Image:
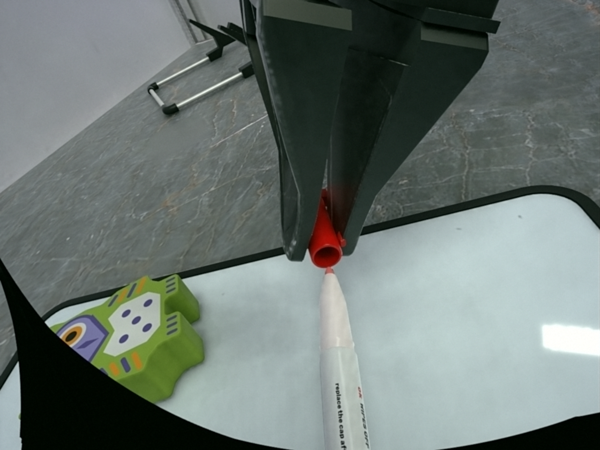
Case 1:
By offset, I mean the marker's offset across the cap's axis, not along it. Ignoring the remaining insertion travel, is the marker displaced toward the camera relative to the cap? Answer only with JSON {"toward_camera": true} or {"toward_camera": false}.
{"toward_camera": false}
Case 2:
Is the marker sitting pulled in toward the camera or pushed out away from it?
Pushed out away from the camera, 2 mm.
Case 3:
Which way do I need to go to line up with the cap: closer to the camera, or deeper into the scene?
Closer to the camera.
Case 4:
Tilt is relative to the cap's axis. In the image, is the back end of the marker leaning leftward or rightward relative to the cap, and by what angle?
Leftward, 9°
